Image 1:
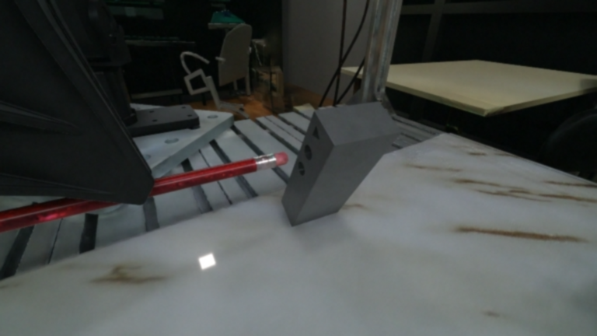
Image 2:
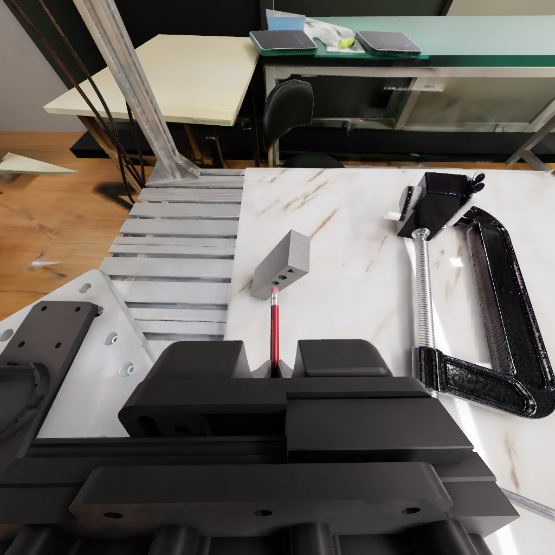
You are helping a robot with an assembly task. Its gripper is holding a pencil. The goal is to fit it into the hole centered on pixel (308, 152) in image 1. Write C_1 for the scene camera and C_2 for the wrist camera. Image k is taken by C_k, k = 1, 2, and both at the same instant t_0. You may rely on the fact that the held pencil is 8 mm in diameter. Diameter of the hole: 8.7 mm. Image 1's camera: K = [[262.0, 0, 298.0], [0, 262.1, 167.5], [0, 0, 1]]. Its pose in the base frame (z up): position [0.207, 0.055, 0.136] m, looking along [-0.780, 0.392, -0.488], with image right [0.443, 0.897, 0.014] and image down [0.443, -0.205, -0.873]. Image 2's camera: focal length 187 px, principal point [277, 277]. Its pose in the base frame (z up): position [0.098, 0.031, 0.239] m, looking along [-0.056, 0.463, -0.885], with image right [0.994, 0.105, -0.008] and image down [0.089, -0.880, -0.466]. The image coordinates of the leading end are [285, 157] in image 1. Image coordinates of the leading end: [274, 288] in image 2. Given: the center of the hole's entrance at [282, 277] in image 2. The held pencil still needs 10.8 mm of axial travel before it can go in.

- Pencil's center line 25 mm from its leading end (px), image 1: [243, 167]
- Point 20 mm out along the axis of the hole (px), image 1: [274, 159]
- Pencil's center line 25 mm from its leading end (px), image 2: [274, 312]
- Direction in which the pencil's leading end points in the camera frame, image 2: [-0.01, -0.86, 0.50]
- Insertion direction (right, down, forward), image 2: [0.11, -0.88, 0.46]
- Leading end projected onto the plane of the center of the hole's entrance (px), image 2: [276, 278]
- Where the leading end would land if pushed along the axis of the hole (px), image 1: [302, 154]

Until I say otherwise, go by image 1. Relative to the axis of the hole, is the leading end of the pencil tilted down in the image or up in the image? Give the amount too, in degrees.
Up, 1 degree

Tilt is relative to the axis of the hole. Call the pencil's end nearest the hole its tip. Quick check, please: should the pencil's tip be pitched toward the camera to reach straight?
Yes

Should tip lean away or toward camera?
toward

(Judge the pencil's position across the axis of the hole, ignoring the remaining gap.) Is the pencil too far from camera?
Yes

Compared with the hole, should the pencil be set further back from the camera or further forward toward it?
Further forward
